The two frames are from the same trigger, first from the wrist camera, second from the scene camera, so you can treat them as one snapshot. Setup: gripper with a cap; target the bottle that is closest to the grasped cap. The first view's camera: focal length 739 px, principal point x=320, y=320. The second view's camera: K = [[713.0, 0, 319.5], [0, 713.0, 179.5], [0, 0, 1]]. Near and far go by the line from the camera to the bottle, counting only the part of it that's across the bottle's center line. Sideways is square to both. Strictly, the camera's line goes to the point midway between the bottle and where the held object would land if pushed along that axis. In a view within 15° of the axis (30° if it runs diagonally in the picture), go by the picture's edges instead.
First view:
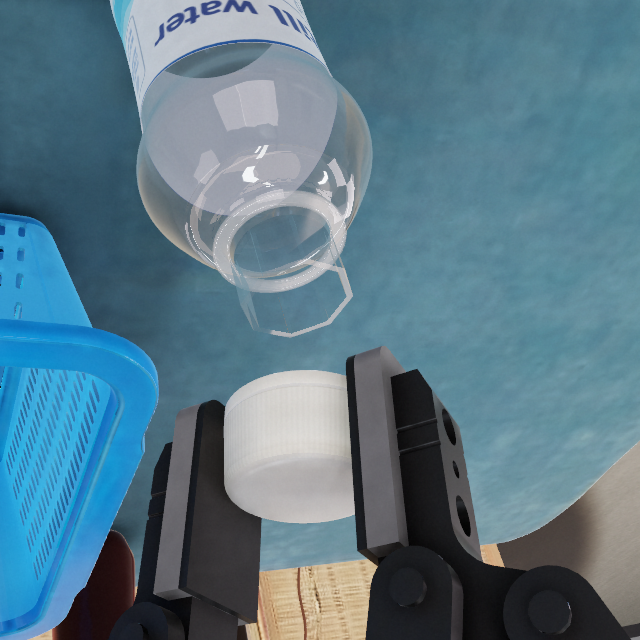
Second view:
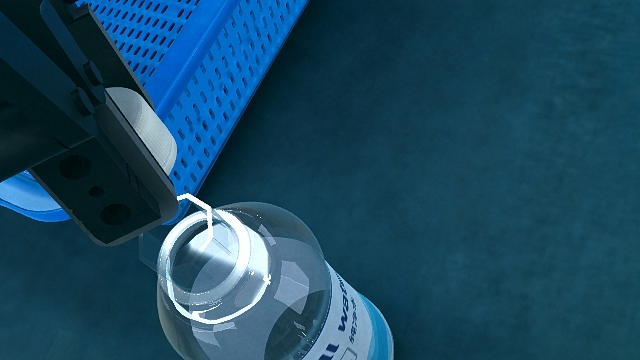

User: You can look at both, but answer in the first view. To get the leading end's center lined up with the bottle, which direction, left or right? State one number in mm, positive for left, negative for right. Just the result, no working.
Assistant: -5.3
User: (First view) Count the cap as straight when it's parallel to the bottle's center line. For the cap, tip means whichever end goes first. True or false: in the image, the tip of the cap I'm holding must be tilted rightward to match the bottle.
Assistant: False
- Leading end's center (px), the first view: x=304, y=413
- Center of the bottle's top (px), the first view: x=298, y=300
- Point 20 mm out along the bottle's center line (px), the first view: x=320, y=372
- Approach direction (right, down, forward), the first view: [-0.25, -0.75, 0.62]
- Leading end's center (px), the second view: x=123, y=171
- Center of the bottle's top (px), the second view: x=175, y=233
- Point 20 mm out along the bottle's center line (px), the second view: x=137, y=203
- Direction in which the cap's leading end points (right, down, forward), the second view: [0.32, 0.64, 0.70]
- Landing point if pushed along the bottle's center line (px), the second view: x=177, y=216
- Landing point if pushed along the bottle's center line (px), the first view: x=274, y=305
